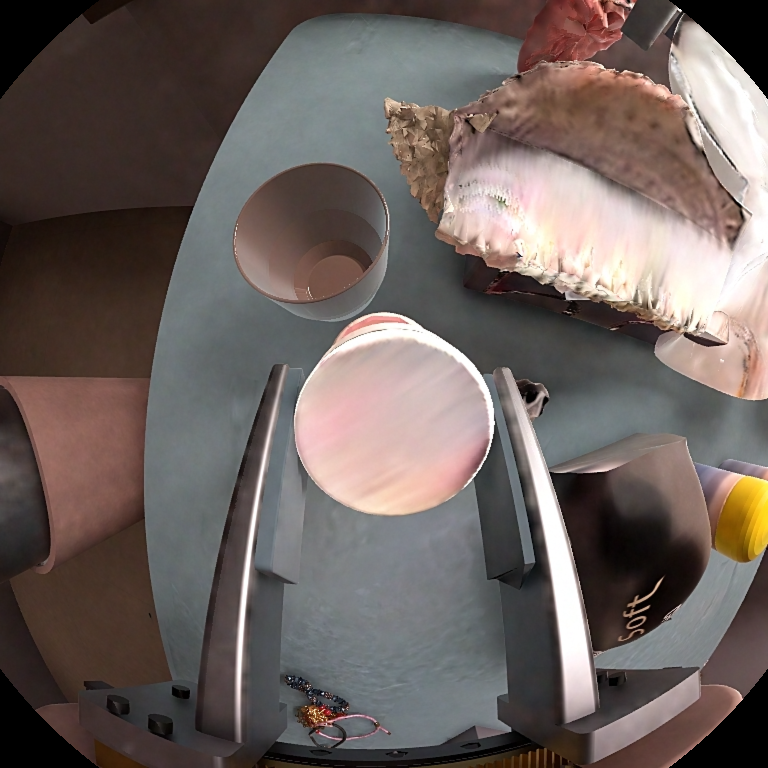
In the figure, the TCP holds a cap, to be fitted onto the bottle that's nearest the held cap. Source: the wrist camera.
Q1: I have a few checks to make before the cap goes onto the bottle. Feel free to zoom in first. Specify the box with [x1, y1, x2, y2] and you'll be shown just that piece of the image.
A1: [250, 250, 500, 500]
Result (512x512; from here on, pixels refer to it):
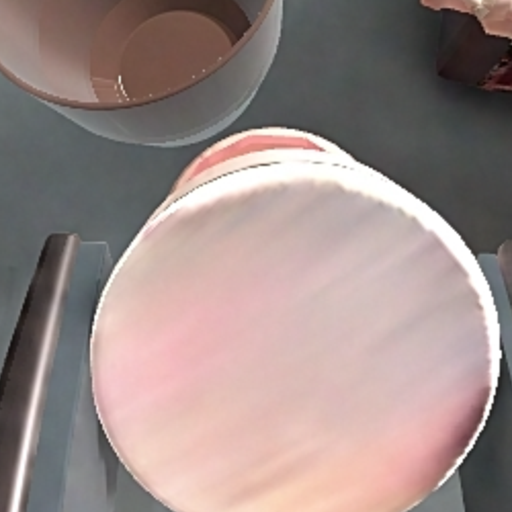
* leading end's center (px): [288, 316]
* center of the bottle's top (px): [273, 237]
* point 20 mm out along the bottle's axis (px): [271, 229]
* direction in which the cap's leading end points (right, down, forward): [-0.04, -0.27, 0.96]
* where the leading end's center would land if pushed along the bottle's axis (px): [286, 304]
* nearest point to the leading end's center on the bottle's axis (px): [270, 224]
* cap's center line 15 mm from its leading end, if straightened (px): [290, 327]
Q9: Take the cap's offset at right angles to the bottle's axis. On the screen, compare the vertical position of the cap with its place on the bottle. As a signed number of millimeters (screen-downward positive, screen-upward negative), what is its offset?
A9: +11 mm
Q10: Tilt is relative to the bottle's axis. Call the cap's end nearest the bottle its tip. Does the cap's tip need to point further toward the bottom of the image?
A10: Yes
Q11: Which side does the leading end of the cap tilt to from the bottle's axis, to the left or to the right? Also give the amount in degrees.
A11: left, 3°
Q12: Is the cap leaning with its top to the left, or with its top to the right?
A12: Top to the right
